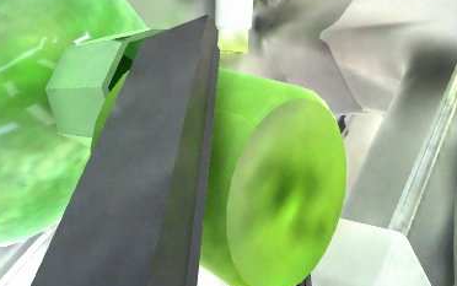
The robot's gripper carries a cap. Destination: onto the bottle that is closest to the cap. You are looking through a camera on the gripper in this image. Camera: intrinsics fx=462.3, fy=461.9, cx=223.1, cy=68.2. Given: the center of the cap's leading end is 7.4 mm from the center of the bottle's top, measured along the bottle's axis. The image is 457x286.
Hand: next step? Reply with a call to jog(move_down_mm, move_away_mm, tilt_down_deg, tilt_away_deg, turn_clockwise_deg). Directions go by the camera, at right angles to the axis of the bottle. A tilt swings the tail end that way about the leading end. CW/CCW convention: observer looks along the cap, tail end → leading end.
jog(-10.3, 3.4, -6, -2, 0)
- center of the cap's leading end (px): (168,139)
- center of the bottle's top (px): (164,91)
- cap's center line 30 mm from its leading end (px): (282,174)
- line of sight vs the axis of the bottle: 35.7°
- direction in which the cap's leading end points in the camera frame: [-0.70, -0.07, 0.71]
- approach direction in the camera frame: [-0.68, 0.04, 0.73]
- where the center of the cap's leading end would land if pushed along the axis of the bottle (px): (148,137)
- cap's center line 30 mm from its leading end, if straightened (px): (279,153)
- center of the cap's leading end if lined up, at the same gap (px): (184,91)
